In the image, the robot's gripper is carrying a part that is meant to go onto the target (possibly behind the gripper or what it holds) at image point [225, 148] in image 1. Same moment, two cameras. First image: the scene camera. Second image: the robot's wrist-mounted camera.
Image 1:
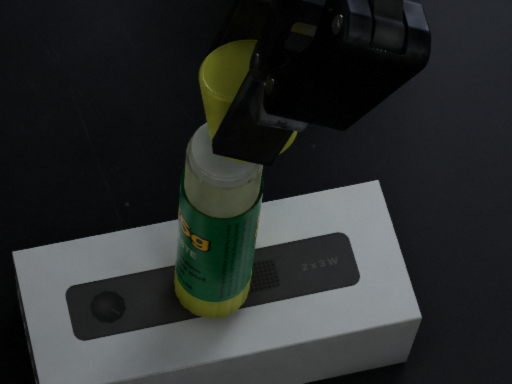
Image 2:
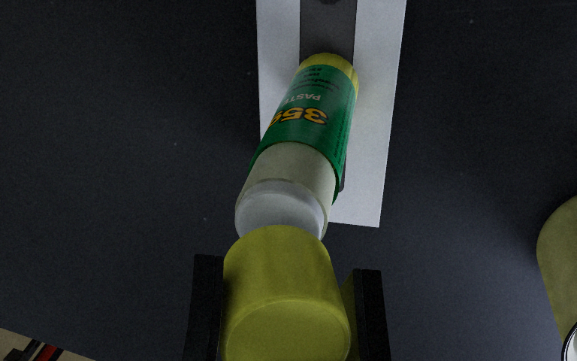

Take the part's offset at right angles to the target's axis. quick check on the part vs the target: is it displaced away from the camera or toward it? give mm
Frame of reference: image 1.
away from the camera, 4.5 mm

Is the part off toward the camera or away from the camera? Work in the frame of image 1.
away from the camera

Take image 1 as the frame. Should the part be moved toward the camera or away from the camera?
toward the camera

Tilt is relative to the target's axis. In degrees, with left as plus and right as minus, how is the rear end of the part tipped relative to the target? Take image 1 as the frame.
+11.8°

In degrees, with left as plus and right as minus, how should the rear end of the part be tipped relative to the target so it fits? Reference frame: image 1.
-11.8°

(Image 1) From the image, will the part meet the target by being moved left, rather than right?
Yes

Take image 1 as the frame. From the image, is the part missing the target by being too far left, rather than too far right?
No

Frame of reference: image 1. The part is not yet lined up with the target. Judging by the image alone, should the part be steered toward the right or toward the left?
Toward the left

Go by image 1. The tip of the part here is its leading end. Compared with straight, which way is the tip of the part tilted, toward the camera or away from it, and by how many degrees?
Toward the camera, 13.3°

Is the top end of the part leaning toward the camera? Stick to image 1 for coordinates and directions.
No
